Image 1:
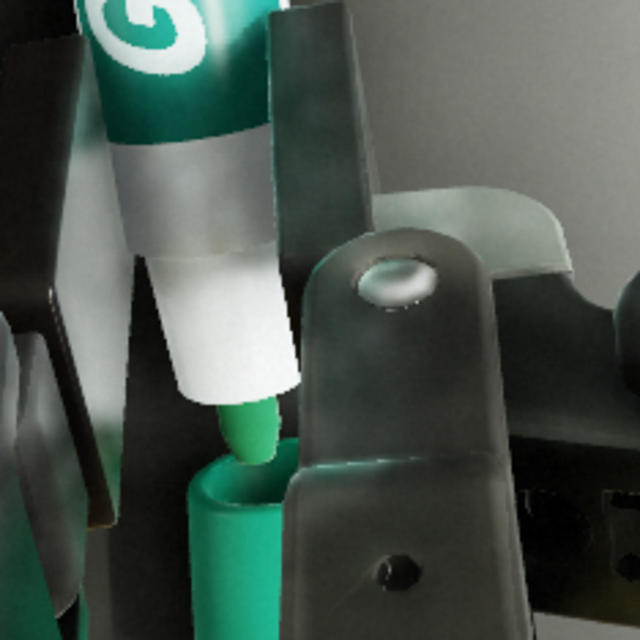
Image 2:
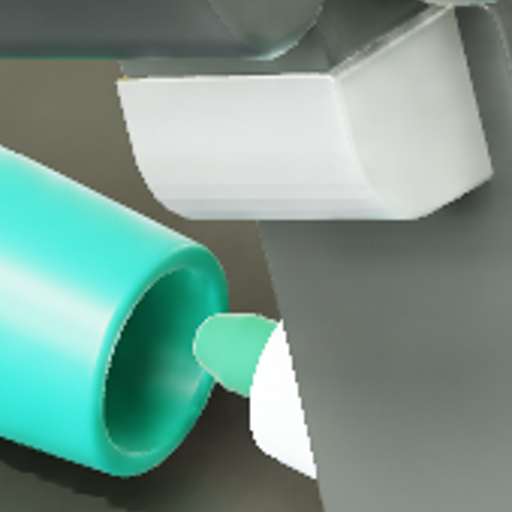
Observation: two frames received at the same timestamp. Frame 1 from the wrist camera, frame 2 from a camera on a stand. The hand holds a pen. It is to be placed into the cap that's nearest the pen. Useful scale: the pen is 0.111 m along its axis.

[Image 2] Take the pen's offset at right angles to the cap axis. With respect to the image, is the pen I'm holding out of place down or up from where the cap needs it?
up

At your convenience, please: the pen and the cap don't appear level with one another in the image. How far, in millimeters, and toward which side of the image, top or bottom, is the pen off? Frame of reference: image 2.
Toward the top, 2.4 mm
